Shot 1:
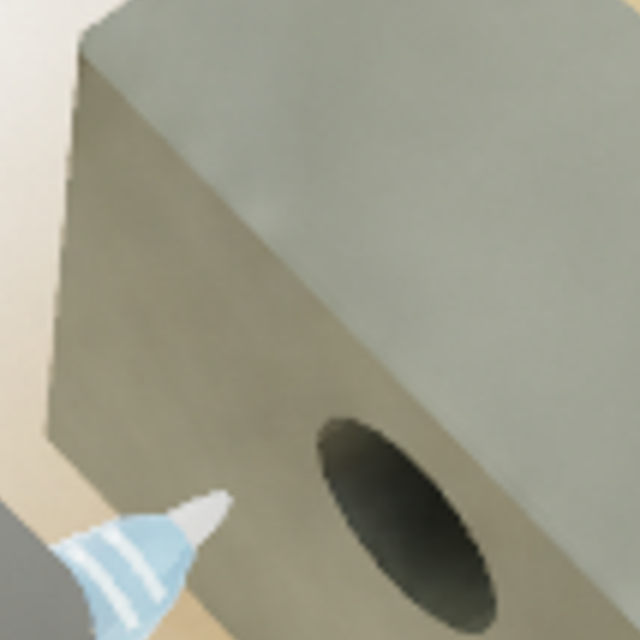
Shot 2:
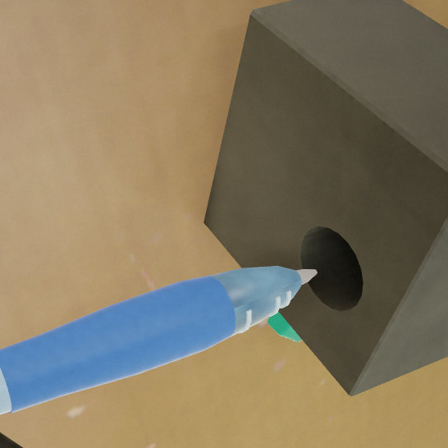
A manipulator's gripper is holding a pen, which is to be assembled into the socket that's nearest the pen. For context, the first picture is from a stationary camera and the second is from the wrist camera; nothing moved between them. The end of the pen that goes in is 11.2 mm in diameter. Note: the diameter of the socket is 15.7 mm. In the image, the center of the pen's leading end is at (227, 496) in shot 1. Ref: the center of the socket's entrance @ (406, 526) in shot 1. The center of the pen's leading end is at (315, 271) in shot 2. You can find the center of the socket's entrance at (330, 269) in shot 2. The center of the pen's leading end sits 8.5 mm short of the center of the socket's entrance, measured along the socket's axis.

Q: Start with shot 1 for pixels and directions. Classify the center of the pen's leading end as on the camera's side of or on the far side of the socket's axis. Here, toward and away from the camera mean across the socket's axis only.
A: camera's side

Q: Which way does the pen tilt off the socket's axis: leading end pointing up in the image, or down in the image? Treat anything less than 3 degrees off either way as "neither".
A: neither

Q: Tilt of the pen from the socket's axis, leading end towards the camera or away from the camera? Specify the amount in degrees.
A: 0 degrees
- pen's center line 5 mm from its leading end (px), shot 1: (163, 545)
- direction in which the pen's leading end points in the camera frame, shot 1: [0.77, -0.59, 0.25]
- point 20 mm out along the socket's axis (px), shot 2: (235, 303)
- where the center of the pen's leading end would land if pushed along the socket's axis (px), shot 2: (357, 257)
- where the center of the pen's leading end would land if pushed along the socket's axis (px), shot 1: (334, 415)

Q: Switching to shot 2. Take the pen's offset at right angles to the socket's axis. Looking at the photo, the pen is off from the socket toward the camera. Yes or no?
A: Yes

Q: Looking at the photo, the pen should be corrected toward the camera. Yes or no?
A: No
